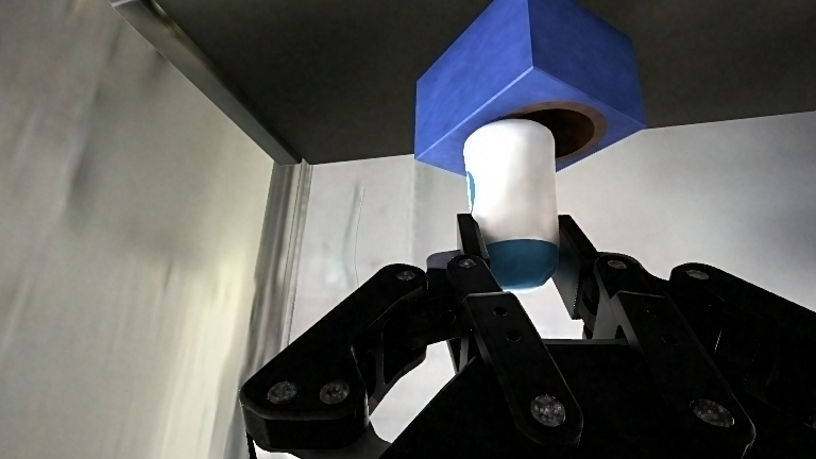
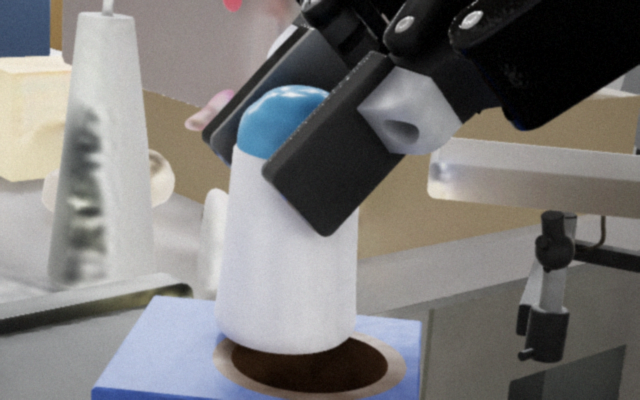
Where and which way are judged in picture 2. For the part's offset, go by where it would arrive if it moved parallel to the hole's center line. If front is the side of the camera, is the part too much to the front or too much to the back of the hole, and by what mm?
Too much to the back, 12.8 mm.

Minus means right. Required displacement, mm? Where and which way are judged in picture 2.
-6.5 mm
